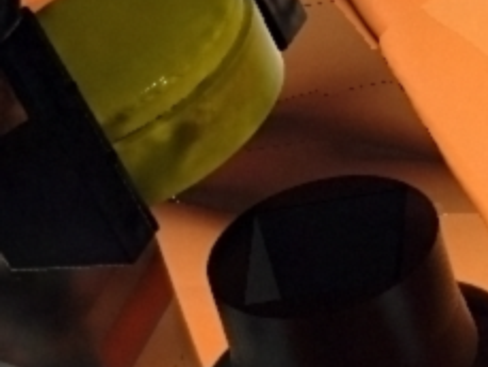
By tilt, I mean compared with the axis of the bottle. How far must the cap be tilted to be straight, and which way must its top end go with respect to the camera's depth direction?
3 degrees, top end toward the camera
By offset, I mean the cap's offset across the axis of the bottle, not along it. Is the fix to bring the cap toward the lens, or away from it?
Toward the lens, 12.3 mm.
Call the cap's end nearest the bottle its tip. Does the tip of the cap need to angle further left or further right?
Further left
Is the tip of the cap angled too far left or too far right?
Too far right
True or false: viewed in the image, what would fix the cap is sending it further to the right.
True
